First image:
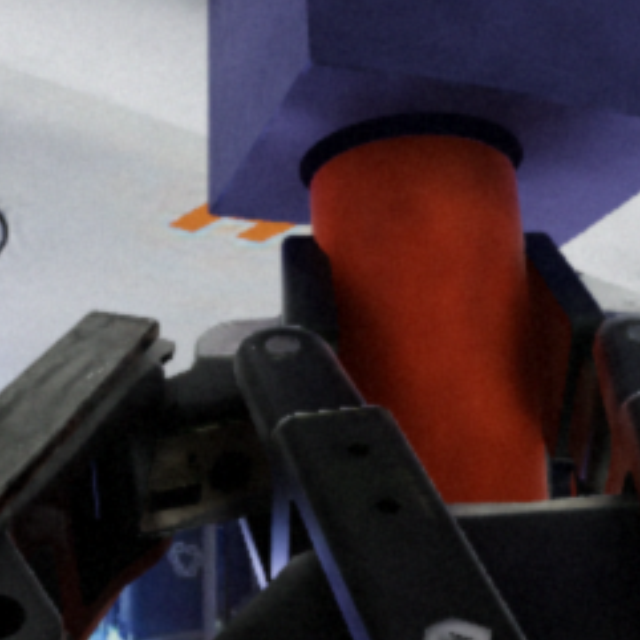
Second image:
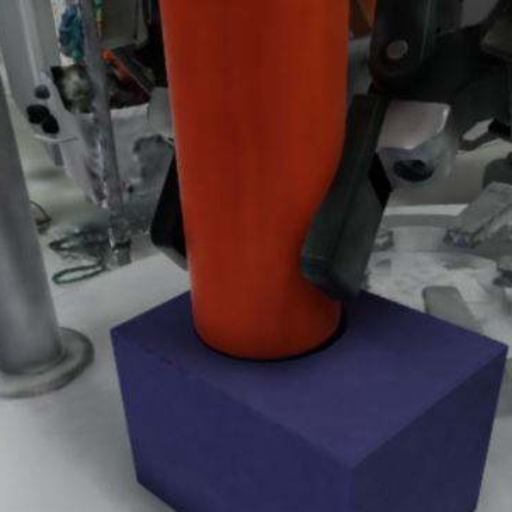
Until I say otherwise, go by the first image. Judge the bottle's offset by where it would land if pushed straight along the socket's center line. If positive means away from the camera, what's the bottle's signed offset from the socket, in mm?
+2.7 mm

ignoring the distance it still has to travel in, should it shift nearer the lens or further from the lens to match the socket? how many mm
nearer the lens, 2.7 mm

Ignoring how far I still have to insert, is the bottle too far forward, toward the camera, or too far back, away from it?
It's too far back.
